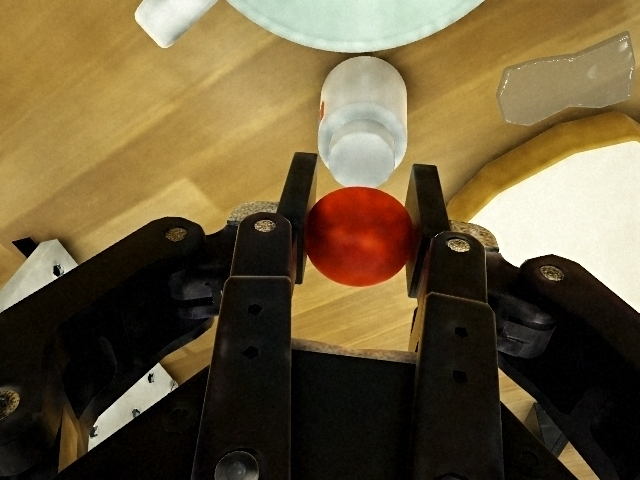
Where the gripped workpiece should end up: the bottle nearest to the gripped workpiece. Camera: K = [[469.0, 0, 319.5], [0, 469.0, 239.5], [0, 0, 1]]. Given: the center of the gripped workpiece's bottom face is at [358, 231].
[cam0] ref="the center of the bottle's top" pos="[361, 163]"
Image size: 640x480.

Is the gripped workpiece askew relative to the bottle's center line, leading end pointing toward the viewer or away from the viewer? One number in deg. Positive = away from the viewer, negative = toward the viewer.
3
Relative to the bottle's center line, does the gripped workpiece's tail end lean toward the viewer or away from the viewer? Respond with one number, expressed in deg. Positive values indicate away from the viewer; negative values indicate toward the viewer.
-3
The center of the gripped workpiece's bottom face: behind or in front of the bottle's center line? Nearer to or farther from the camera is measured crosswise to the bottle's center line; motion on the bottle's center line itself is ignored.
behind
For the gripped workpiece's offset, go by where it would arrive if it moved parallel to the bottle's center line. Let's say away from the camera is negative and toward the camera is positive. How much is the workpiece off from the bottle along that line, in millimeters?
-2.6 mm
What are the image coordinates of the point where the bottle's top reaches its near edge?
[362, 132]
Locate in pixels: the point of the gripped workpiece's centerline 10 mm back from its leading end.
[357, 254]
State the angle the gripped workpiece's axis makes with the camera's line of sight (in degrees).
37
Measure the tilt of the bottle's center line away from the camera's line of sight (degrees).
31
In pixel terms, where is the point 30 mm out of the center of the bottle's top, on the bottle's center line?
[359, 220]
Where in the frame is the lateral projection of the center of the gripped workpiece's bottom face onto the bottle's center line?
[359, 223]
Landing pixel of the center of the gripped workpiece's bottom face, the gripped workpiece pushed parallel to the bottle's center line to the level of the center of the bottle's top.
[360, 170]
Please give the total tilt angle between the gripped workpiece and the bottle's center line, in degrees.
3
